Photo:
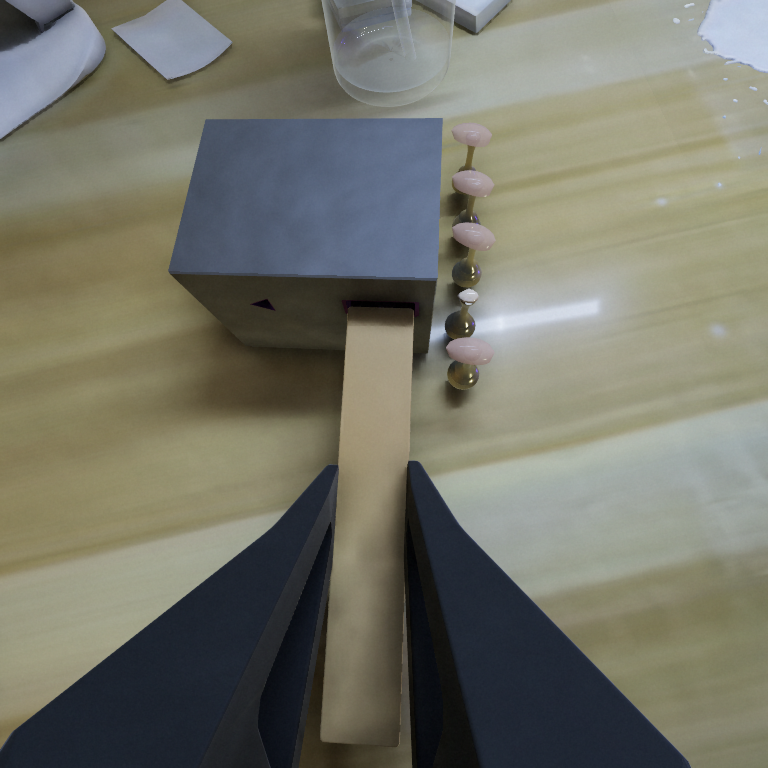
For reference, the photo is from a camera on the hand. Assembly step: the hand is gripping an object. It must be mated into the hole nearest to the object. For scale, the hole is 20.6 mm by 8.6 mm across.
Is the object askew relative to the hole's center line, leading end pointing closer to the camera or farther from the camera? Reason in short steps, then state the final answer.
If it were straight, the object would be seen about 64° from end-on
It's seen about 69° from end-on
Its tail end leans 69 - 64 = 5° farther from the camera, so its leading end points closer to the camera
Answer: closer
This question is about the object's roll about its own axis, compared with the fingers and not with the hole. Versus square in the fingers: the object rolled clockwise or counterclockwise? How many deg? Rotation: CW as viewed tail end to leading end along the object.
counterclockwise, 2°
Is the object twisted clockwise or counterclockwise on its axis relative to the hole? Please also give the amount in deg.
clockwise, 2°
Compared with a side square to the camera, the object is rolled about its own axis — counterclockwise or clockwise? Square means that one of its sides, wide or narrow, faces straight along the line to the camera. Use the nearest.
counterclockwise
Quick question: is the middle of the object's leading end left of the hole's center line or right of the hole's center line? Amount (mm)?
right, 0.2 mm
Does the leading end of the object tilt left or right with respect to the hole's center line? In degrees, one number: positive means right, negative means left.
-1
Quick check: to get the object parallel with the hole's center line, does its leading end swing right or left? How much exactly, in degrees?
right, 1°
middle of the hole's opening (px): (380, 308)
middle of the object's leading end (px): (381, 311)
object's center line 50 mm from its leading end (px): (373, 481)
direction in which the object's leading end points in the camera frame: [0.05, -0.98, 0.19]
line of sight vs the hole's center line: 63°
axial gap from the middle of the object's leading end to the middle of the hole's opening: 1.1 mm
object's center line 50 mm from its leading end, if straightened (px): (368, 481)
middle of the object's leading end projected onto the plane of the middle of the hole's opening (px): (381, 308)
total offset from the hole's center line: 0.3 mm
